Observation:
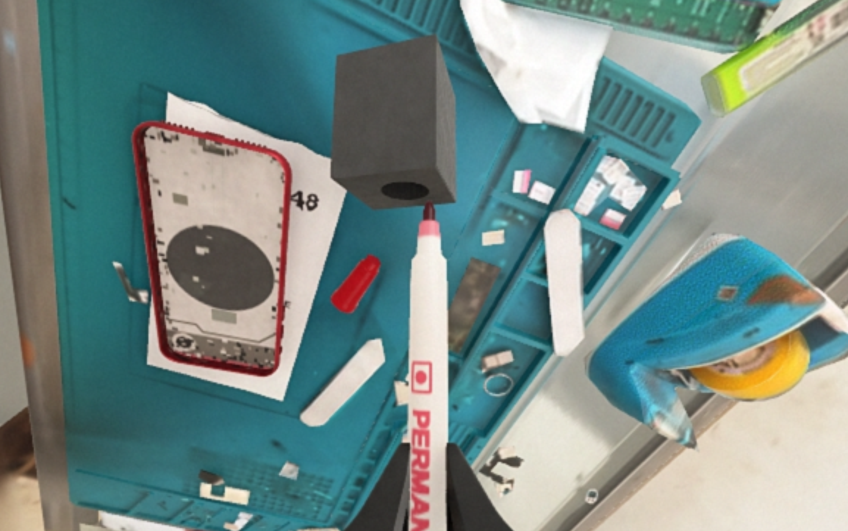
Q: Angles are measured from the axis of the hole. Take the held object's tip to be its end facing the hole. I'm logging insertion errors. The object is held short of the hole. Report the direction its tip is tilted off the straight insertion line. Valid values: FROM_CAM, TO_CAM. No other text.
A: FROM_CAM
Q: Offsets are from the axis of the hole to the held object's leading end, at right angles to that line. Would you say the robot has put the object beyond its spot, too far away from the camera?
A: Yes
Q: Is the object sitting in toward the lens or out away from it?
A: out
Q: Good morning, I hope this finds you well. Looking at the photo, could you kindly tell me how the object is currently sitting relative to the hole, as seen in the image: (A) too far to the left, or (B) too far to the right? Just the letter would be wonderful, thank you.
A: B
